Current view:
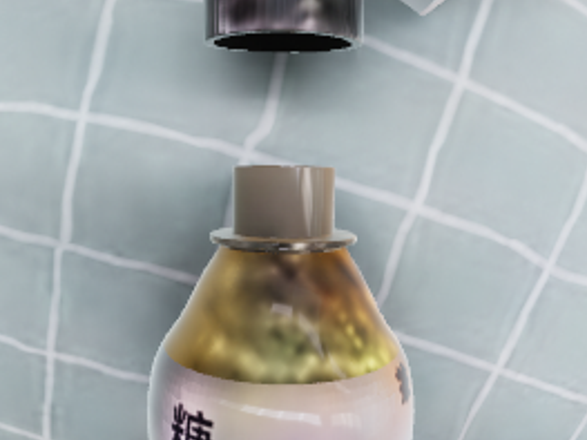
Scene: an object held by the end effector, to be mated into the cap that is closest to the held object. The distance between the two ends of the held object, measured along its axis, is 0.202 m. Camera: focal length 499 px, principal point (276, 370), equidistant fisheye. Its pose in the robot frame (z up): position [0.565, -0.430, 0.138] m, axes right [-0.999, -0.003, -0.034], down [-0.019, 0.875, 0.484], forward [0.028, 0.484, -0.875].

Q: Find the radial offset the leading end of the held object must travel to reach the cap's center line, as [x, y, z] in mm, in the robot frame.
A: [0.3, 0.0, 3.5]

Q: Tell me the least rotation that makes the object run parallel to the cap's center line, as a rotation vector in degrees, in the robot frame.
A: [-6, 0, 0]

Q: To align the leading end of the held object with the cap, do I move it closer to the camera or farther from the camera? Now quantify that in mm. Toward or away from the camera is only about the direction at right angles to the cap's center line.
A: Hard to tell from this view: probably between 7.0 mm closer and 6.0 mm farther. I'd look again from closer, or from another side.

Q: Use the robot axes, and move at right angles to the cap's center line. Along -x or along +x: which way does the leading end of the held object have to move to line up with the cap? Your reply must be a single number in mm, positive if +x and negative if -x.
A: 0.3

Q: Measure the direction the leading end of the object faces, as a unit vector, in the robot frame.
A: [0.00, -0.99, -0.10]

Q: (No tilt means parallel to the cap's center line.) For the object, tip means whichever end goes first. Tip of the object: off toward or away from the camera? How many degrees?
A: Away, 6.1°

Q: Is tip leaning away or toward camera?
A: away
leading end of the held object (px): (283, 165)
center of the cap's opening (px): (282, 42)
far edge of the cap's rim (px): (282, 51)
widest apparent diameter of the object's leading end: 103 px
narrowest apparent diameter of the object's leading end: 2 px
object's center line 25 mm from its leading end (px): (283, 278)
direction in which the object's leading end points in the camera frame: [0.00, -0.92, -0.39]
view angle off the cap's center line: 81.5 deg
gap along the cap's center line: 26.6 mm
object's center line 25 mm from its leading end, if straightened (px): (283, 274)
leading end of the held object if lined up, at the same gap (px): (282, 167)
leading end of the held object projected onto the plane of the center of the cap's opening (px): (284, 44)
